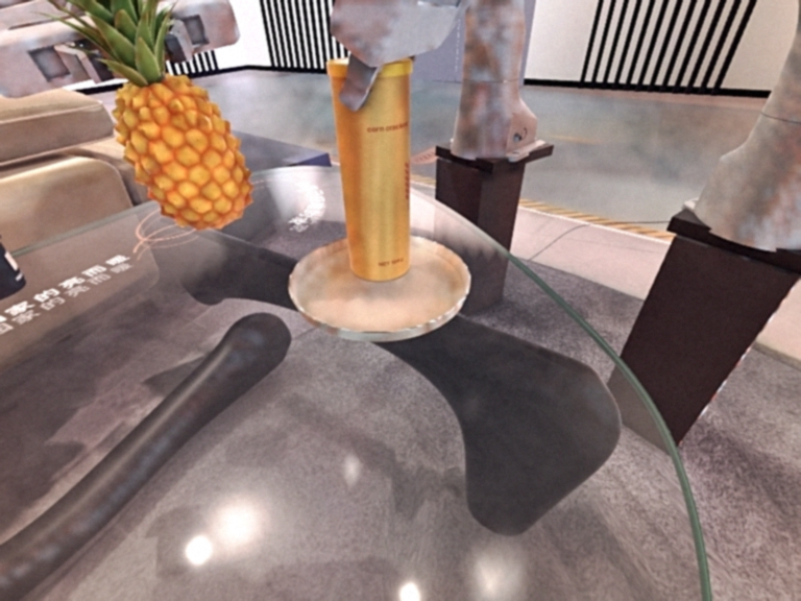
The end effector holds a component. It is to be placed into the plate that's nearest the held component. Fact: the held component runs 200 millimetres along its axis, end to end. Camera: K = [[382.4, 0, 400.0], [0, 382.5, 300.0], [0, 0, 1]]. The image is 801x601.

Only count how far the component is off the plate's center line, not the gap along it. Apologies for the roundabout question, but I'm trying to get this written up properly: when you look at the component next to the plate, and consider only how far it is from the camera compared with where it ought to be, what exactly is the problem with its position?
It's too far from the camera
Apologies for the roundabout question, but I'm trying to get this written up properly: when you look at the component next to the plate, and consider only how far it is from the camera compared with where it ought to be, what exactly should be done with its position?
Move it closer to the camera
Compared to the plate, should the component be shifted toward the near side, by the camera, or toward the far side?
Toward the near side, 14.0 mm.
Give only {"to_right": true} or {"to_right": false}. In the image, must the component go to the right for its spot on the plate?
{"to_right": false}
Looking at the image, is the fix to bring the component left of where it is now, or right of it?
The fix is to bring it left.
